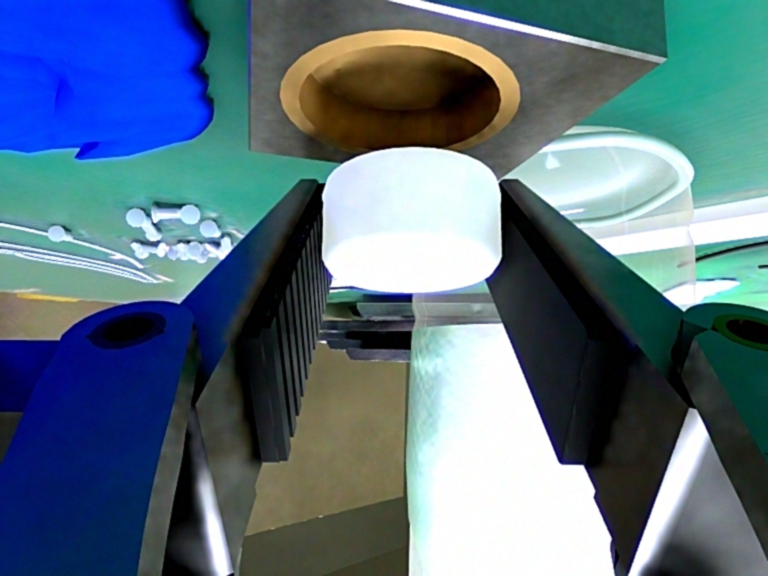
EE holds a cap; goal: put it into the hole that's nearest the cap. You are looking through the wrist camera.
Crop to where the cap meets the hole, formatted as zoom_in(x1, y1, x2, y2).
zoom_in(220, 0, 620, 400)
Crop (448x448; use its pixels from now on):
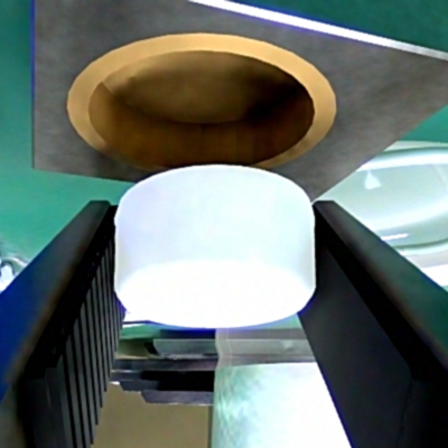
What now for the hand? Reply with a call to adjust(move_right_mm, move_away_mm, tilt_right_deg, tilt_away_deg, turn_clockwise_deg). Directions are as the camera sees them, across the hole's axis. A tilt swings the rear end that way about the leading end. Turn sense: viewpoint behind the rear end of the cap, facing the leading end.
adjust(-2.6, -11.9, -1, 6, 0)
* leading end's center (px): (213, 216)
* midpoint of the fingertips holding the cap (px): (210, 253)
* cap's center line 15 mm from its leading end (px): (213, 293)
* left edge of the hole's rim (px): (90, 121)
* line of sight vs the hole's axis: 60.8°
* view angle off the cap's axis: 63.9°
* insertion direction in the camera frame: [0.03, -0.99, 0.15]
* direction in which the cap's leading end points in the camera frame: [0.01, -0.97, 0.26]
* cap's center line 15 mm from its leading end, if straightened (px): (211, 296)
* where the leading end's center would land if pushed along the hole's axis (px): (214, 155)
